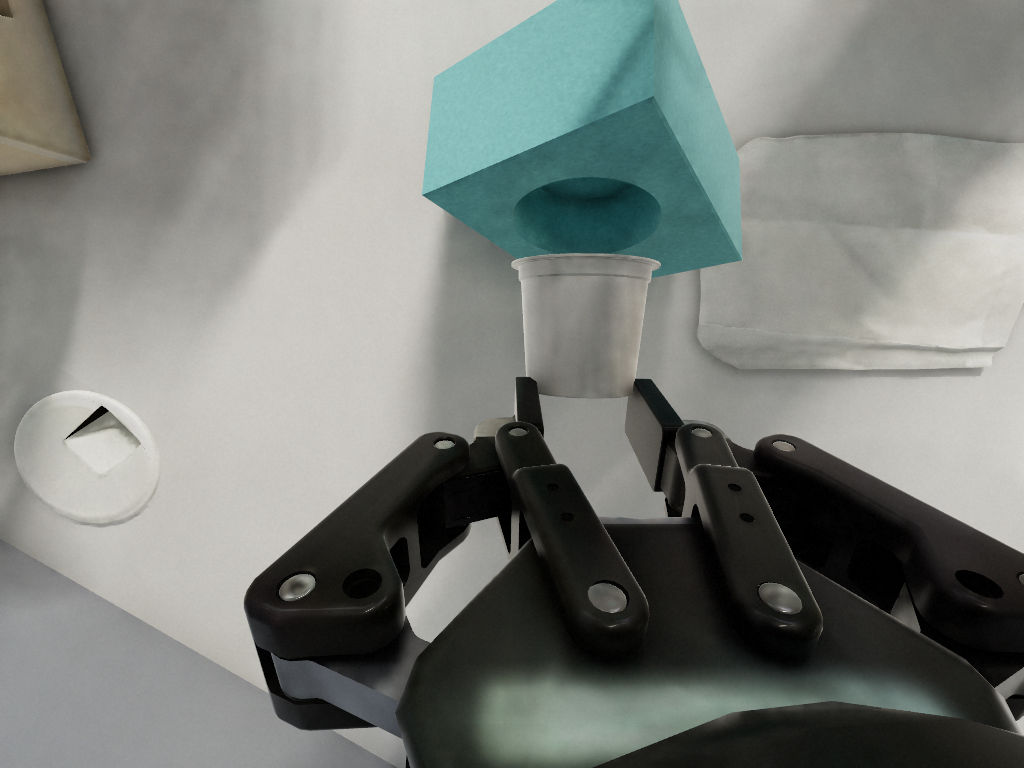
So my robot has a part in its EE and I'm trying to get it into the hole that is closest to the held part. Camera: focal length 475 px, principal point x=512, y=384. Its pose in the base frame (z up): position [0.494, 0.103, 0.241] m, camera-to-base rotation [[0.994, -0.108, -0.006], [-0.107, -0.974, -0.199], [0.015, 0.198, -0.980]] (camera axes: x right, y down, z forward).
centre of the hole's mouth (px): x=584, y=222
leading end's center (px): x=584, y=264
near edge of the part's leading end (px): x=584, y=253
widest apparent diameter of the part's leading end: 149 px
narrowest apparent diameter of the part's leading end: 21 px
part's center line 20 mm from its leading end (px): x=581, y=323

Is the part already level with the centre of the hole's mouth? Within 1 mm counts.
no
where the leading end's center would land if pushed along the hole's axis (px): x=586, y=212

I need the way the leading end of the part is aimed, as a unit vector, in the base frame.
[0.13, 0.99, -0.09]

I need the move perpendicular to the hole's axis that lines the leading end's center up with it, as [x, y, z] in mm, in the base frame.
[0.4, -2.6, -6.3]

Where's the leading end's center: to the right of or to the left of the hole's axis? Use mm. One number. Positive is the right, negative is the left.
0.3

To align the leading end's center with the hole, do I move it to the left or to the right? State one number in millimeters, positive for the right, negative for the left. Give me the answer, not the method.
-0.3

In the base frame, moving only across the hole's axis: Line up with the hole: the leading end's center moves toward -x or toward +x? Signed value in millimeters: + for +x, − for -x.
0.4

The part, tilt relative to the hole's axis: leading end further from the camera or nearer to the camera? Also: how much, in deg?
17° nearer

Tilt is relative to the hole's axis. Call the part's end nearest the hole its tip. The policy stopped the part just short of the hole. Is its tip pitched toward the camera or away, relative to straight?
Its tip is pitched toward the camera.

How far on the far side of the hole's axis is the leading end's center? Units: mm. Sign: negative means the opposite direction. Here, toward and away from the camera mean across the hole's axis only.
-6.8
